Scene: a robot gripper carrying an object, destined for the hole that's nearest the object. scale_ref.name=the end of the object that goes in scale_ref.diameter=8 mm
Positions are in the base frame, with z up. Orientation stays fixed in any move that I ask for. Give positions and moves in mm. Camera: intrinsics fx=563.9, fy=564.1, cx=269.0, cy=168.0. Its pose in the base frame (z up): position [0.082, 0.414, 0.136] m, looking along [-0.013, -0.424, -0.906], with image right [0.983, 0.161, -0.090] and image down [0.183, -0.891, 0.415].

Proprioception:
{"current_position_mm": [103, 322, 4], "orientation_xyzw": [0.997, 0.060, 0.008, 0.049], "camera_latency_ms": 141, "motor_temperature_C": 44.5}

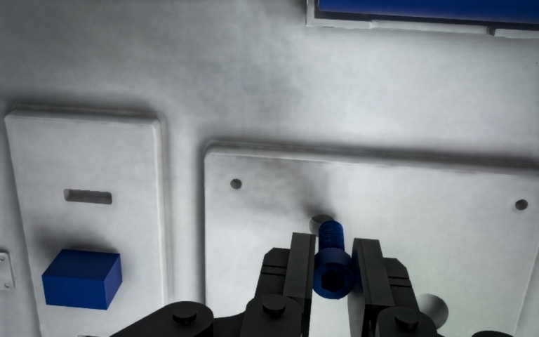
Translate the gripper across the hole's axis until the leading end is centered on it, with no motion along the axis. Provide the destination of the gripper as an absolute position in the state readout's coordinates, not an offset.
[100, 321, 4]

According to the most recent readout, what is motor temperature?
44.5 C
